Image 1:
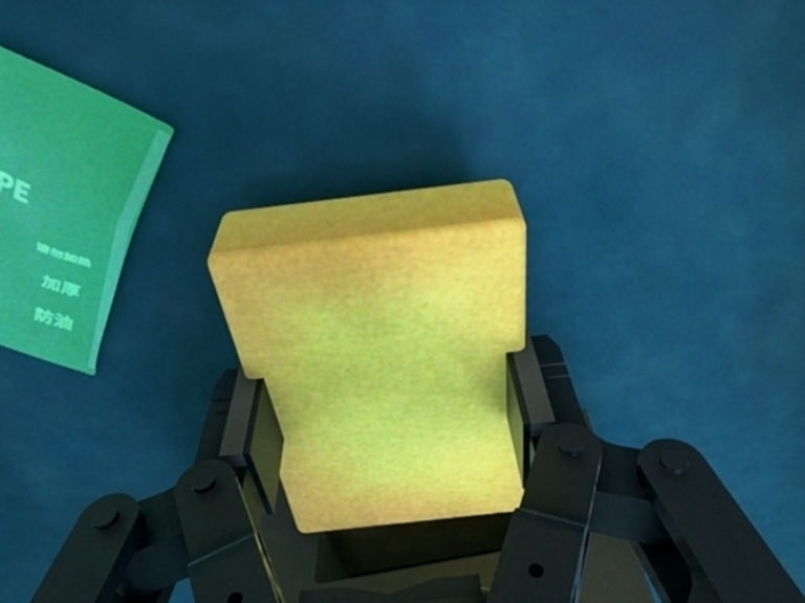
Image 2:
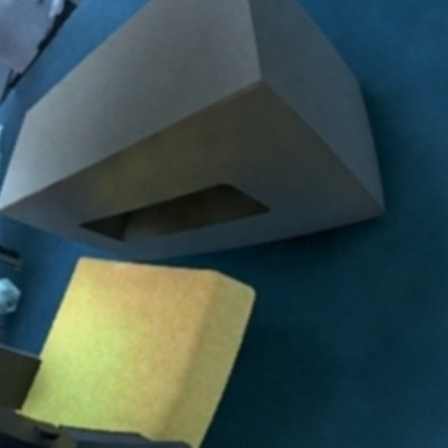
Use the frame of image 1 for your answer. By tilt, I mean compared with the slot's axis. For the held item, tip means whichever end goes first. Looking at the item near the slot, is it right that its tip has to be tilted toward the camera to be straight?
Yes
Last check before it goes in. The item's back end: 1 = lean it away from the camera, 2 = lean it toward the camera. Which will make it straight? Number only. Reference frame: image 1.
1
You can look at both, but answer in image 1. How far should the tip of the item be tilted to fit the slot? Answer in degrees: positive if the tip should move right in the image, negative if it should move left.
+6°
